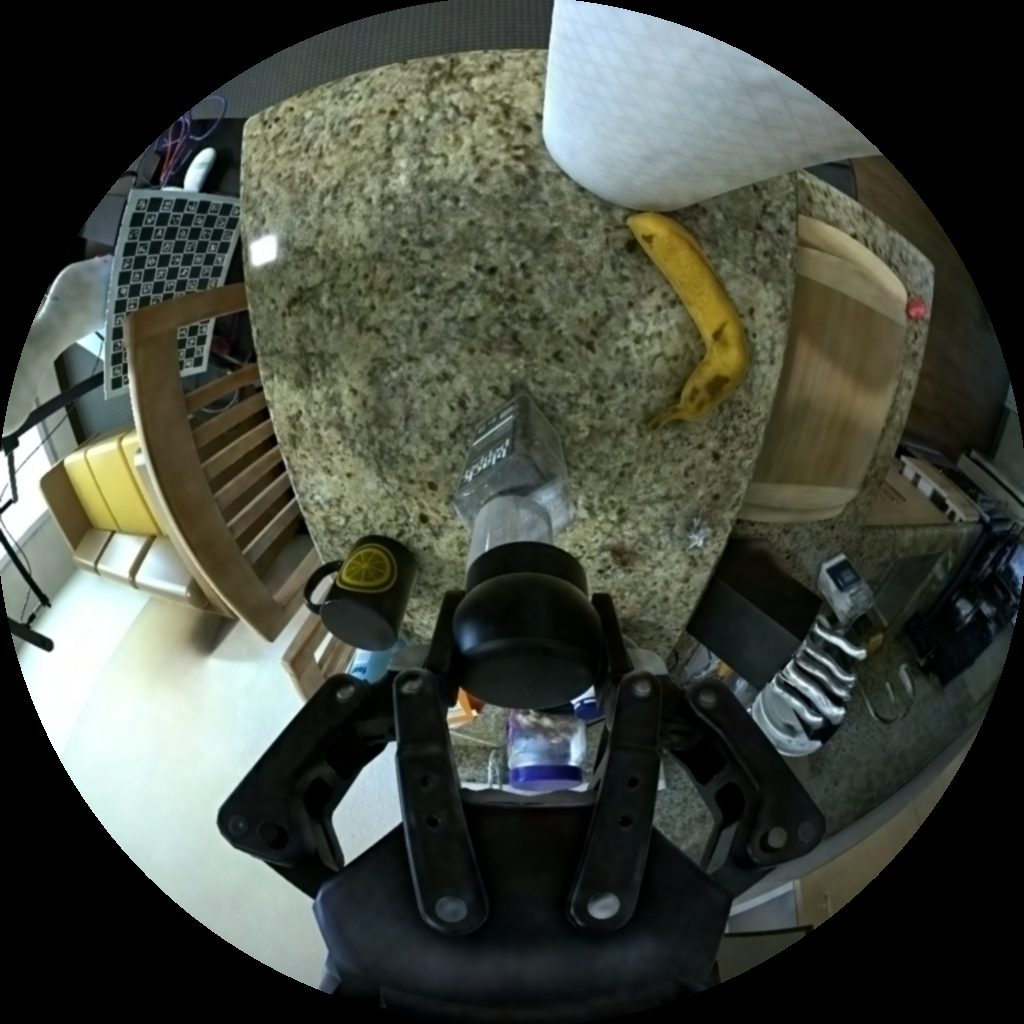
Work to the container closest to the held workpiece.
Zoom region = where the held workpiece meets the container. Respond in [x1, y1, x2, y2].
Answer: [410, 430, 720, 740]
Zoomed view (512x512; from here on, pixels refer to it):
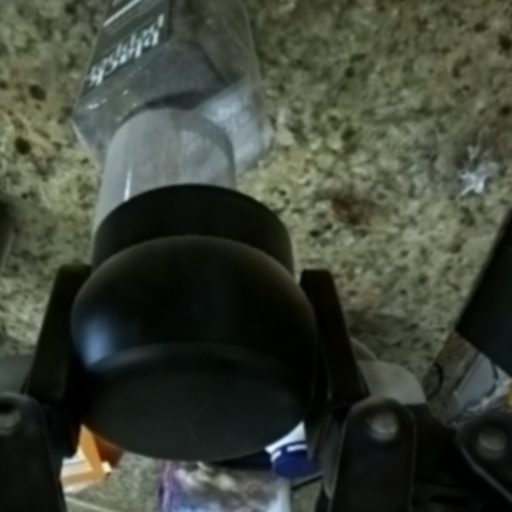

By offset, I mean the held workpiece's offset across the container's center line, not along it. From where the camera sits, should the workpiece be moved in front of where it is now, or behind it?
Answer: behind

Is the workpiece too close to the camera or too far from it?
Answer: Too close

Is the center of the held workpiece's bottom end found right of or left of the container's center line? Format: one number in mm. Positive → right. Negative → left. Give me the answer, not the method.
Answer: 6.6

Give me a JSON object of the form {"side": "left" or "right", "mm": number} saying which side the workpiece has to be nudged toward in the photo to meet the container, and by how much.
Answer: {"side": "left", "mm": 6.6}

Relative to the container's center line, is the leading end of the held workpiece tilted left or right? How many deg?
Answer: 0°

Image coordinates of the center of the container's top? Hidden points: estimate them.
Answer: [166, 253]

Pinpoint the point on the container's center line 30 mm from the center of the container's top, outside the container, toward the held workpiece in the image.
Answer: [162, 344]

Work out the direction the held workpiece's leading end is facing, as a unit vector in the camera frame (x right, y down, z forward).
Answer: [0.04, -0.57, 0.82]

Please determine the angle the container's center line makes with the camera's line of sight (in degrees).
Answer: 47°

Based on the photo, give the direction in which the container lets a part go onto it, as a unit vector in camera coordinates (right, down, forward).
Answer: [0.03, -0.58, 0.81]

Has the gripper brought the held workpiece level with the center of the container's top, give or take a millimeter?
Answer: No

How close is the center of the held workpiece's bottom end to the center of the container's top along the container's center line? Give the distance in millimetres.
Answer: 15.5 mm

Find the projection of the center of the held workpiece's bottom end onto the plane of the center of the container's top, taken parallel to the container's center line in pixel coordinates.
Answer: [192, 215]

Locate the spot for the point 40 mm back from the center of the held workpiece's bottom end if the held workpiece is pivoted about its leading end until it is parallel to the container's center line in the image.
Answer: [190, 409]

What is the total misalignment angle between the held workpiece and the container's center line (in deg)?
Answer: 1°
